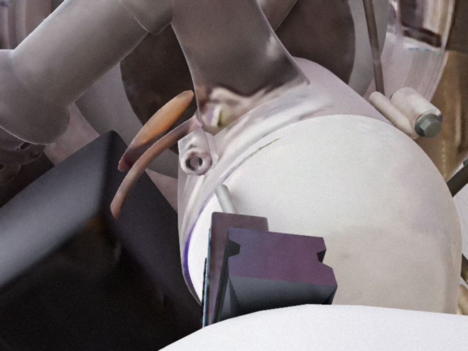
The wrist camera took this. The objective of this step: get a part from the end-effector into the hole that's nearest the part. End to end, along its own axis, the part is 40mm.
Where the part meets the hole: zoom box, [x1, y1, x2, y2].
[160, 140, 260, 240]
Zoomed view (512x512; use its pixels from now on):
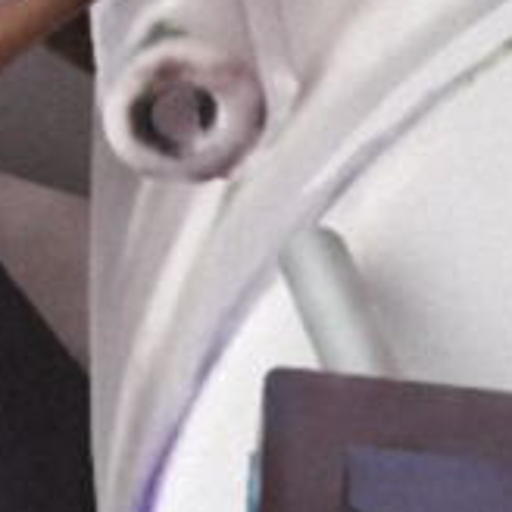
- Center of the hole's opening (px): (186, 119)
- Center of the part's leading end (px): (310, 252)
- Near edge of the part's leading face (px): (305, 223)
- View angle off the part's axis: 37 degrees
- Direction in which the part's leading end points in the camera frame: [-0.27, -0.53, 0.81]
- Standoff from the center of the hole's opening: 22.0 mm
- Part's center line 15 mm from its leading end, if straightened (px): (335, 362)
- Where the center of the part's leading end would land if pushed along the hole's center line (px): (280, 113)
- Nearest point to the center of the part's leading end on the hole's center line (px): (207, 258)
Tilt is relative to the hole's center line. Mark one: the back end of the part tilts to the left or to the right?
right
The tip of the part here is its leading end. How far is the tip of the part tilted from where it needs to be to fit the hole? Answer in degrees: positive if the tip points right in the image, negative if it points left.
-7°
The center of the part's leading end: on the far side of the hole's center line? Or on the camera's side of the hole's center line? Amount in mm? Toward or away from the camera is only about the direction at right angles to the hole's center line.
Far side, 1.3 mm
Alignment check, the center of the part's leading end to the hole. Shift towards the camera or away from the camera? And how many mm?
Towards, 1.3 mm
